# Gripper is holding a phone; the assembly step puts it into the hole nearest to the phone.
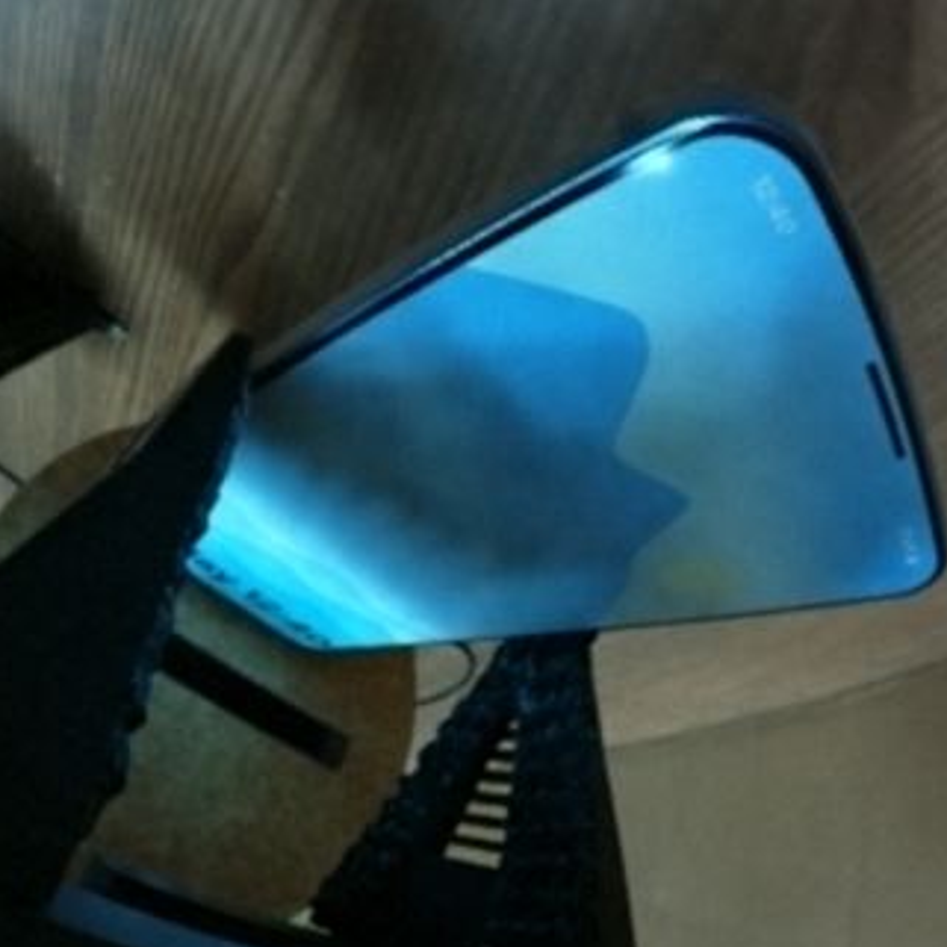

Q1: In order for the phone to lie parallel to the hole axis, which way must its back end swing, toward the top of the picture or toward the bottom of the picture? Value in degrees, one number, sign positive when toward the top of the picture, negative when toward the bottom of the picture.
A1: 1

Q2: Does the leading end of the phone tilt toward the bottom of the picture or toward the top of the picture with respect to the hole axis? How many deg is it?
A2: Up, 1°

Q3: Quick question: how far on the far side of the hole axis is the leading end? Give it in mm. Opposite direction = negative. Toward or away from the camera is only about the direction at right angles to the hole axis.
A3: -1

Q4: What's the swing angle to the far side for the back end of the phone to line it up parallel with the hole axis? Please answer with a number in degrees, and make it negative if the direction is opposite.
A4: 2

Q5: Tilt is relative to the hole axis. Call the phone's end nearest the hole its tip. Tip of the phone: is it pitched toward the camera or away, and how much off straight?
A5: Away, 2°

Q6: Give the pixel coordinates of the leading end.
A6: [206, 568]

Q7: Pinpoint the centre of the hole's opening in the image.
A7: [222, 684]

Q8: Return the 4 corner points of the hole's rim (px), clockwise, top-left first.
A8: [109, 592], [332, 730], [320, 760], [91, 626]

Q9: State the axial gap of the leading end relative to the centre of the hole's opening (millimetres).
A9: 3 mm

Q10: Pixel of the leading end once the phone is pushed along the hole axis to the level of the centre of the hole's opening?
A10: [202, 569]
